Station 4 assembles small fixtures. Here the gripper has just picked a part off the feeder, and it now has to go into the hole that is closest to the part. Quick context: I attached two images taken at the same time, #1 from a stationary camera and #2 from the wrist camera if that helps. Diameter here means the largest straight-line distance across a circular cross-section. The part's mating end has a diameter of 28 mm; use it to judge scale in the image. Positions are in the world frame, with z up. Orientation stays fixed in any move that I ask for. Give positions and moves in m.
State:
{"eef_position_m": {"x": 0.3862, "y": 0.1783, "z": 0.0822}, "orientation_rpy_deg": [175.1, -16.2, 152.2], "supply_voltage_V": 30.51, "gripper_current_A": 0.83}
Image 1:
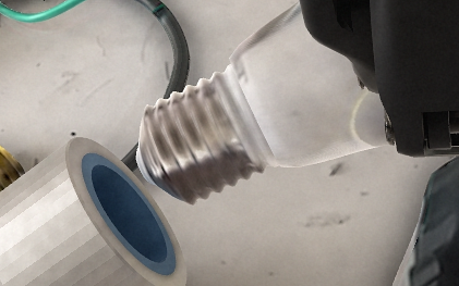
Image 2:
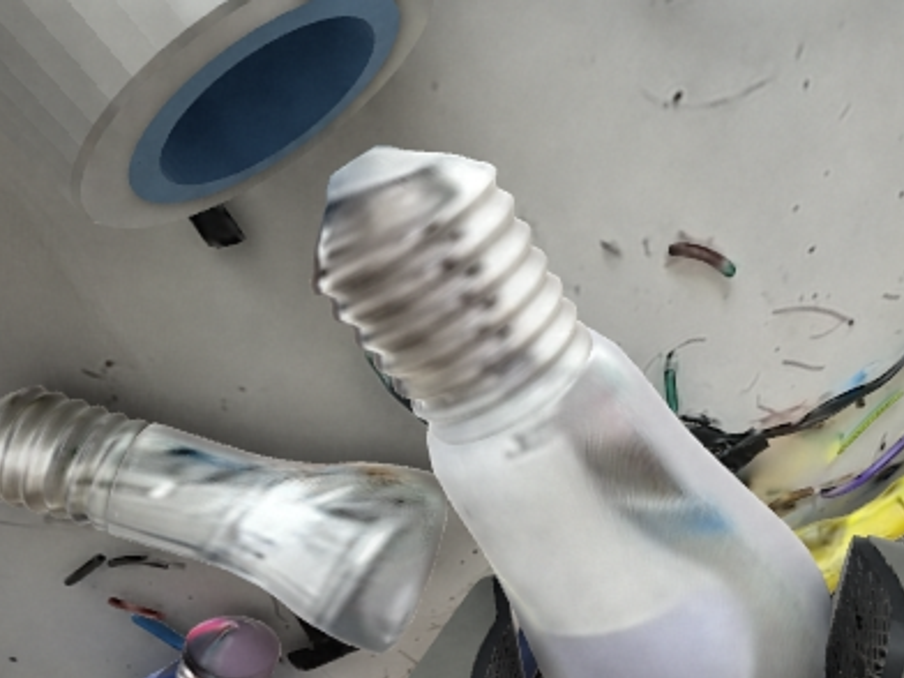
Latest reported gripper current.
0.83 A
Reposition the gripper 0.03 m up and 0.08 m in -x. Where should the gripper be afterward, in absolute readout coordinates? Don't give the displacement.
{"x": 0.3062, "y": 0.1783, "z": 0.1122}
